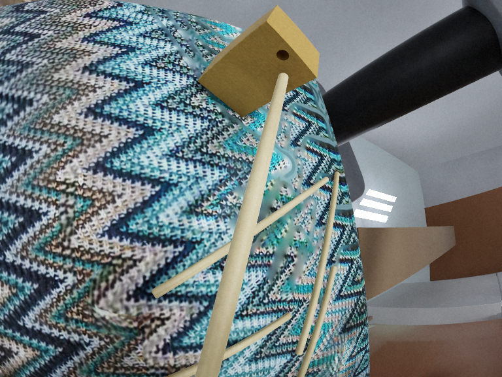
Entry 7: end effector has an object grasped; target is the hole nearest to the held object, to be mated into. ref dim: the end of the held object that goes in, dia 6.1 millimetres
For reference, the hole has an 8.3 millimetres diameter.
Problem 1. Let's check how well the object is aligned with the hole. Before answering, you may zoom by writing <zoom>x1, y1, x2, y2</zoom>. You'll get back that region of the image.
<zoom>220, 30, 320, 130</zoom>
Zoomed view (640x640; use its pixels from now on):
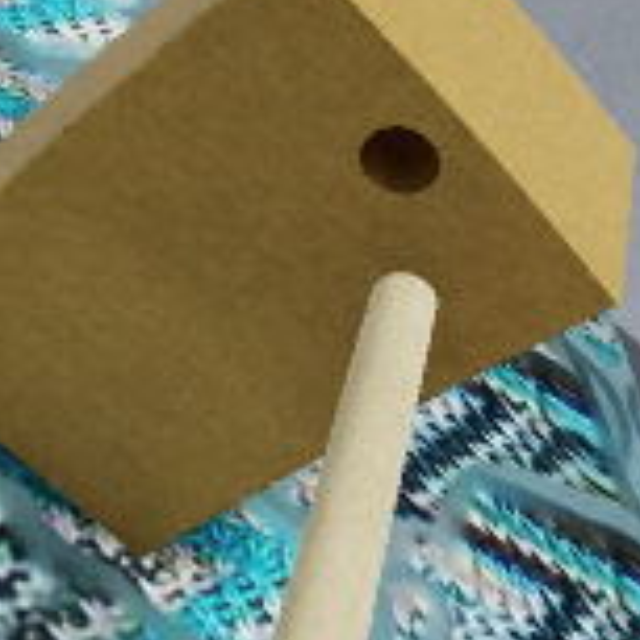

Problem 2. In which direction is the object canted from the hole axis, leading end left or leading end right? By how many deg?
1° left

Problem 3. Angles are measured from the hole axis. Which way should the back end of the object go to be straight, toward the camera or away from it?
Away from the camera, by 3°.

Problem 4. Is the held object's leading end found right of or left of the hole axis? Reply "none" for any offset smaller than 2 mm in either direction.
right

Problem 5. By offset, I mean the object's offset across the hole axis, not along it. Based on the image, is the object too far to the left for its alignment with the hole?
No

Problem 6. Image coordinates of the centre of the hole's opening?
[399, 160]

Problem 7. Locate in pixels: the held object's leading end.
[405, 295]

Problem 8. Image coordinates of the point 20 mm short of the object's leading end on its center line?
[374, 417]

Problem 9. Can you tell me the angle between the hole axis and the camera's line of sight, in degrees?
30

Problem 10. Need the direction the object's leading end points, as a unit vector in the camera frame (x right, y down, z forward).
[0.23, -0.85, 0.47]

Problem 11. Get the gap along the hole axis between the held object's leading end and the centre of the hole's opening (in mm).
24

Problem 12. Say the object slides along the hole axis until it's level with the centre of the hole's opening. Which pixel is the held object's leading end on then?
[441, 173]
